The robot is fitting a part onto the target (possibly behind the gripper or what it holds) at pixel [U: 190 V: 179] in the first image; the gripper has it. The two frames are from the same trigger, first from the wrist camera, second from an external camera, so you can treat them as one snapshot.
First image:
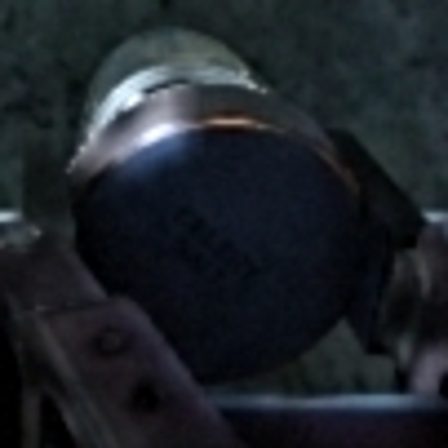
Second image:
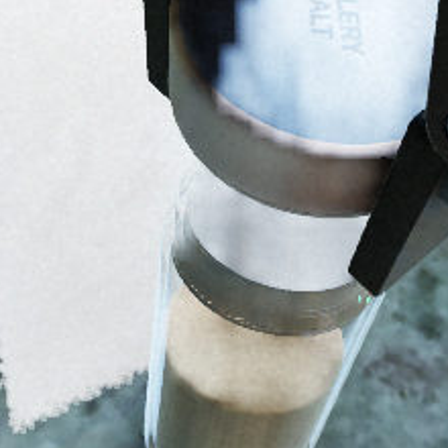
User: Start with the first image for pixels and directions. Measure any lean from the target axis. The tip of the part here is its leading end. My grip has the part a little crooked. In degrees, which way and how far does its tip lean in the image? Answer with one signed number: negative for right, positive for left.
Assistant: 5°

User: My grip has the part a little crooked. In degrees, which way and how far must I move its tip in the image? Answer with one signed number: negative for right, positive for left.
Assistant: -5°

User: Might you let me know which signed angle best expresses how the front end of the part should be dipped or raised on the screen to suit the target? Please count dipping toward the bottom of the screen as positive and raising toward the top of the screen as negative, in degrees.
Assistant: +11°

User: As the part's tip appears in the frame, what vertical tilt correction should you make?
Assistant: Tip tilted down
